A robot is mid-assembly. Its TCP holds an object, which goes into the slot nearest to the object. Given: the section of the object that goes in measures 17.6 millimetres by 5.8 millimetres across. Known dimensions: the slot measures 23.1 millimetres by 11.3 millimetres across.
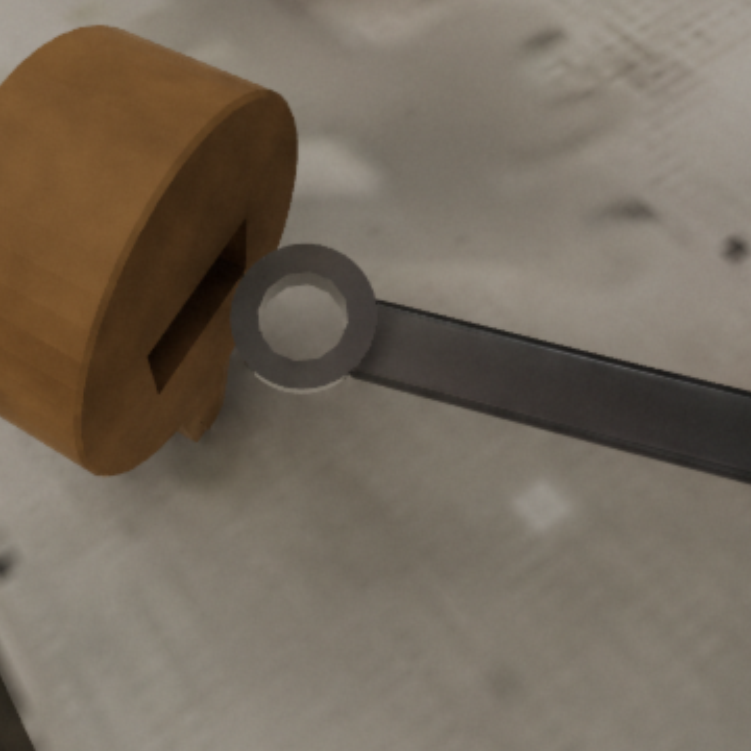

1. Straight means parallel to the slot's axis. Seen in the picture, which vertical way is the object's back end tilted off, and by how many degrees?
Up, 13°
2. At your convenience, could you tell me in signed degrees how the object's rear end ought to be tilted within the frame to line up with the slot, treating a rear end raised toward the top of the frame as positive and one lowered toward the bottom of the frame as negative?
-13°
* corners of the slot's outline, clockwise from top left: (246, 215), (245, 269), (158, 395), (147, 356)
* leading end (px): (235, 304)
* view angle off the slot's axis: 71°
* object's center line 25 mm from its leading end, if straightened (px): (415, 395)
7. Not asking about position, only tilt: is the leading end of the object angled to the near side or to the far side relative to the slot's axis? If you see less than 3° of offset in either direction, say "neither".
near side
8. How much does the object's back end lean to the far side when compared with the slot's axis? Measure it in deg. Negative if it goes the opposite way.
7
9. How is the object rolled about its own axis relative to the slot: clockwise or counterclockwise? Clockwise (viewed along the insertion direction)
counterclockwise
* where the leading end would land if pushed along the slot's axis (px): (208, 290)
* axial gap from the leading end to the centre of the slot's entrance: 4.1 mm
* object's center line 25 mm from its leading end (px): (432, 352)
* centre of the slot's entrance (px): (201, 308)
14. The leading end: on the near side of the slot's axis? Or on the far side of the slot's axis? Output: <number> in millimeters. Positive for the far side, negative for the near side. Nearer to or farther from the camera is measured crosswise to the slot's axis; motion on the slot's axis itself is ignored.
-0.6
